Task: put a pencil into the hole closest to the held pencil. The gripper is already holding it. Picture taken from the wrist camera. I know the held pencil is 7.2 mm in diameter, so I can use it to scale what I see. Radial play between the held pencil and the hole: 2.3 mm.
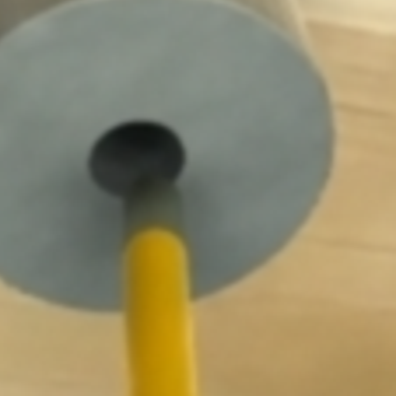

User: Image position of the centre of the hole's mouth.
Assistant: (136, 160)

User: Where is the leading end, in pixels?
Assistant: (152, 194)

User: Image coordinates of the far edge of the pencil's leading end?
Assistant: (156, 216)

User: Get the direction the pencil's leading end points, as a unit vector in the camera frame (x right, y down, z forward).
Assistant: [0.01, -0.27, 0.96]

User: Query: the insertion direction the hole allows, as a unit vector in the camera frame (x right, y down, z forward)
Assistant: [-0.10, -0.45, 0.89]

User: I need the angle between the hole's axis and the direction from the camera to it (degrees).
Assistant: 39

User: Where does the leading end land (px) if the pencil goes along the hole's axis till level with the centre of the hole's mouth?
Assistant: (150, 184)

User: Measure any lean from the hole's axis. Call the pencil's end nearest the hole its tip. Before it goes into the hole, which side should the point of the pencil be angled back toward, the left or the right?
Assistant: It should be angled back toward the left.

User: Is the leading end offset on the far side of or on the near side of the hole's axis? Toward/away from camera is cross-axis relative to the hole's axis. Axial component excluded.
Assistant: far side

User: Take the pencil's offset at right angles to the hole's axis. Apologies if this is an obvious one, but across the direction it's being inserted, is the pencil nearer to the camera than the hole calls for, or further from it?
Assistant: further

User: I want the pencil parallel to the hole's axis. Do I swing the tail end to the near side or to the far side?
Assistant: far side

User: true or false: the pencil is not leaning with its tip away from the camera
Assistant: false
